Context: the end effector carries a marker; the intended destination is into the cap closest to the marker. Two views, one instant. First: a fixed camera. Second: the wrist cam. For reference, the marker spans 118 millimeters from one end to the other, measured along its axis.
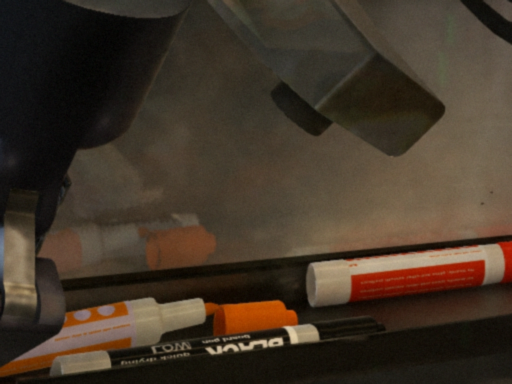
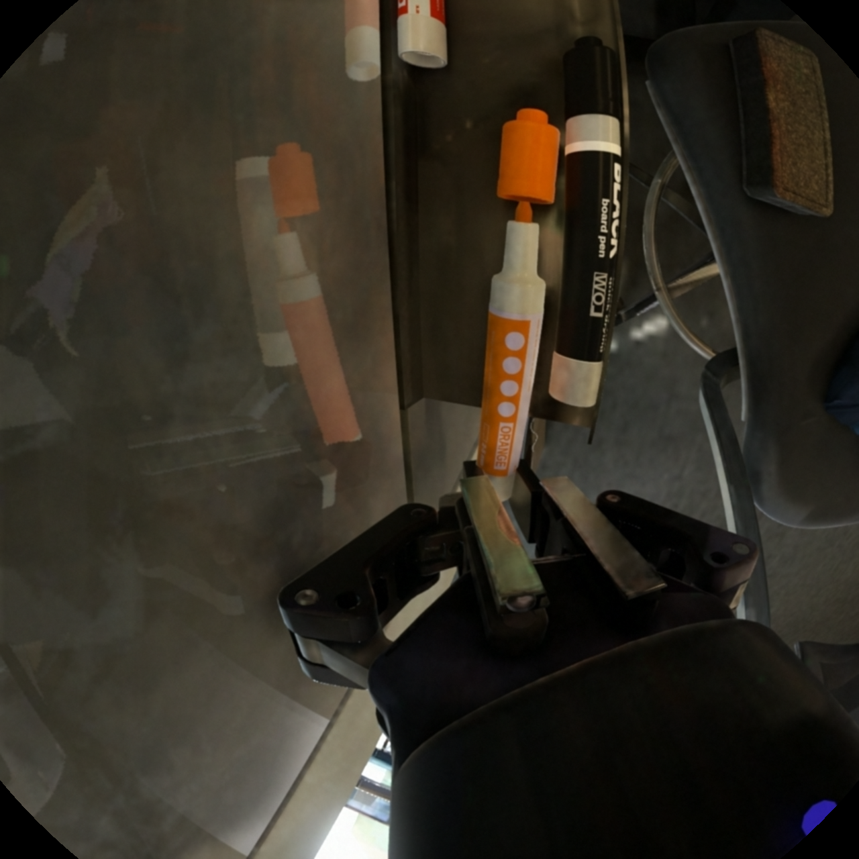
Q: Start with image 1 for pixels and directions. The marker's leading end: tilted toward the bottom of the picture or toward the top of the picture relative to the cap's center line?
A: Up
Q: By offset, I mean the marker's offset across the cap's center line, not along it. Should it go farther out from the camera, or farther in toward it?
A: Farther out from the camera, 4.7 mm.
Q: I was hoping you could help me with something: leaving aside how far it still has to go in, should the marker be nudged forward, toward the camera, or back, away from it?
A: back
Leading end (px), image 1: [218, 307]
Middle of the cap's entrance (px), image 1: [219, 328]
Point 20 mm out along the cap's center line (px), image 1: [168, 330]
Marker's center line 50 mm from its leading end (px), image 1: [86, 325]
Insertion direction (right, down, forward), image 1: [0.95, 0.01, 0.33]
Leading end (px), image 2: [524, 201]
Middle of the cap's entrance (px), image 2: [525, 199]
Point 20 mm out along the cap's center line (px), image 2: [518, 259]
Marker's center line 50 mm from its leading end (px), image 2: [512, 354]
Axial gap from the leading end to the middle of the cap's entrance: 1.8 mm
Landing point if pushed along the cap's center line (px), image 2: [525, 195]
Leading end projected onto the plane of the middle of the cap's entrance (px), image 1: [223, 307]
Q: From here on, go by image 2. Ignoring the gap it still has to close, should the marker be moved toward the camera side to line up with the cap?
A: No
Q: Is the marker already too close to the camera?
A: Yes
